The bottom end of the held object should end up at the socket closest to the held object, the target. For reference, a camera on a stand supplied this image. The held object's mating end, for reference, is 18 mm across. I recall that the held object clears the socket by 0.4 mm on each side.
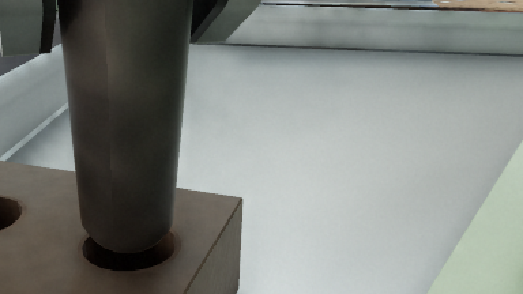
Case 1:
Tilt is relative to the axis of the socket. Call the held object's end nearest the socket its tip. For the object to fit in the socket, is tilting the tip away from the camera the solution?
No

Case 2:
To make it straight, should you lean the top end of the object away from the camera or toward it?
away

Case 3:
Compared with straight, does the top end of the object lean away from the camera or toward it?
toward

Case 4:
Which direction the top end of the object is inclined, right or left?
It is inclined to the right.
